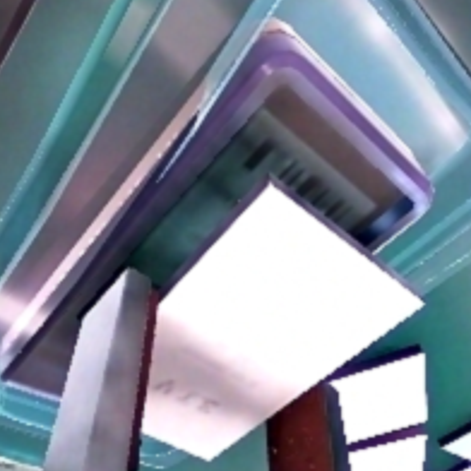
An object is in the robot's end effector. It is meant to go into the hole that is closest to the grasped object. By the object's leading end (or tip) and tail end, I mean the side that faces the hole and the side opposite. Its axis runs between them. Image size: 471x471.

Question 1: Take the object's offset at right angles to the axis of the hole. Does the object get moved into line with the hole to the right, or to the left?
right

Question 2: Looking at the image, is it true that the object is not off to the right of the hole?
Yes

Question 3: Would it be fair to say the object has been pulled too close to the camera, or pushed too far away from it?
pushed

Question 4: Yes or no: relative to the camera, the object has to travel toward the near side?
Yes

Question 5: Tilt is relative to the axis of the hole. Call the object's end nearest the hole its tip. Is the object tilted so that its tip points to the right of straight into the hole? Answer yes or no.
yes

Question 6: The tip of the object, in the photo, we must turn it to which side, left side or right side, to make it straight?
left

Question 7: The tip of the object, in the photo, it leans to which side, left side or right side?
right

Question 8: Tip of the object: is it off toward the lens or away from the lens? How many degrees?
Away from the lens, 6°

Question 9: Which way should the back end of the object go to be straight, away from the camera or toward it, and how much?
Away from the camera, 6 degrees.

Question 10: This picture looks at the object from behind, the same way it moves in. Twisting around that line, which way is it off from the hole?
Counterclockwise.
